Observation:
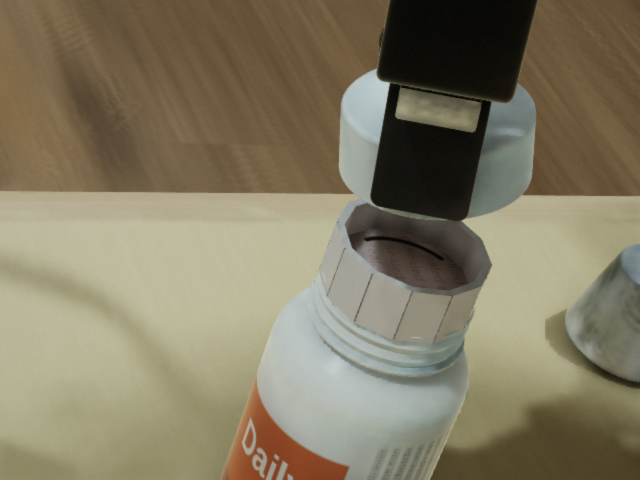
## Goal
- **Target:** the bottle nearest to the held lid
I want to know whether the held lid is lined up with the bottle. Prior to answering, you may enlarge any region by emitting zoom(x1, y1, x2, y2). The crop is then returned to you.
zoom(210, 30, 550, 370)
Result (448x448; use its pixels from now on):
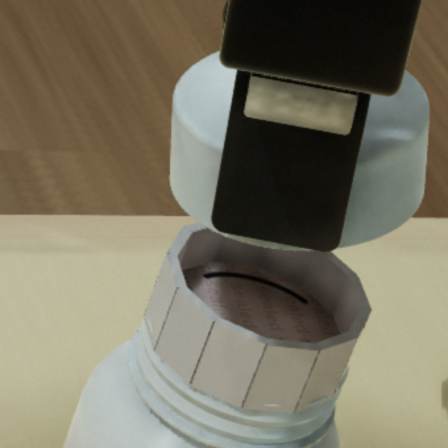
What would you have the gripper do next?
Swing the held lid's rear end 15° to the right, pivoting on its bottom. Shift the held lid 2 mm to the right. Then push it straight on.
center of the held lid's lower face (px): (296, 182)
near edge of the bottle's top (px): (247, 338)
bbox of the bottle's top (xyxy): [166, 215, 371, 350]
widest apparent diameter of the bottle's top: 212 px
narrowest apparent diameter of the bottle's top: 116 px
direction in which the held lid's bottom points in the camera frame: [-0.01, 0.83, 0.55]
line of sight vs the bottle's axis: 57°
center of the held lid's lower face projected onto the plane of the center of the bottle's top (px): (259, 279)
